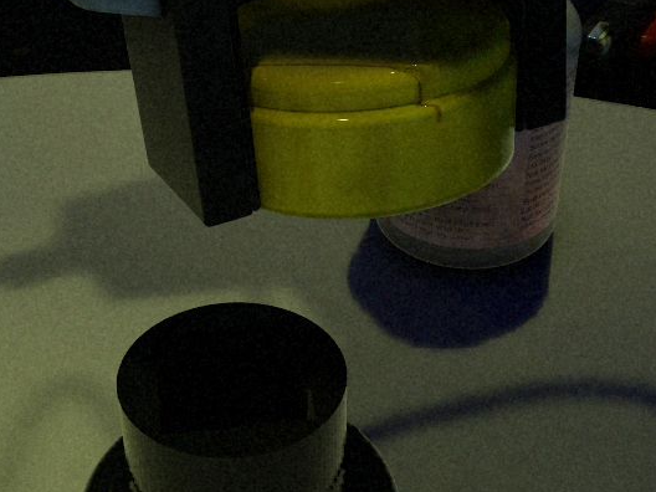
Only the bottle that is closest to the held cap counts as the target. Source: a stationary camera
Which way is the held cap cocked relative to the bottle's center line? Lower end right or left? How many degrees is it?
Right, 4°
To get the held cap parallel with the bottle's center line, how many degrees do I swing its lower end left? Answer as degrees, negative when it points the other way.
4
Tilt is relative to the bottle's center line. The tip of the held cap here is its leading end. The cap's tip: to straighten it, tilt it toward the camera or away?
Away, by 8°.
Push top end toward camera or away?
toward
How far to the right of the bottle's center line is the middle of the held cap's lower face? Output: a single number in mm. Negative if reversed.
17.9
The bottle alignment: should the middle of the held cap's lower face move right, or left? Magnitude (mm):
Left, 17.9 mm
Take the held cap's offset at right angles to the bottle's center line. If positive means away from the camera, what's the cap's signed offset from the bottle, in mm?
+7.4 mm
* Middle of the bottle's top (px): [231, 374]
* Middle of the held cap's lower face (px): [360, 150]
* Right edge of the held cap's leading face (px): [512, 137]
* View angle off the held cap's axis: 66°
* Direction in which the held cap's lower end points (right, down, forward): [0.08, 0.87, 0.48]
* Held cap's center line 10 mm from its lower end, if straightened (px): [361, 82]
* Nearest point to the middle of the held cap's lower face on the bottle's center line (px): [220, 183]
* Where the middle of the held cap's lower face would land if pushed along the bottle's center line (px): [355, 338]
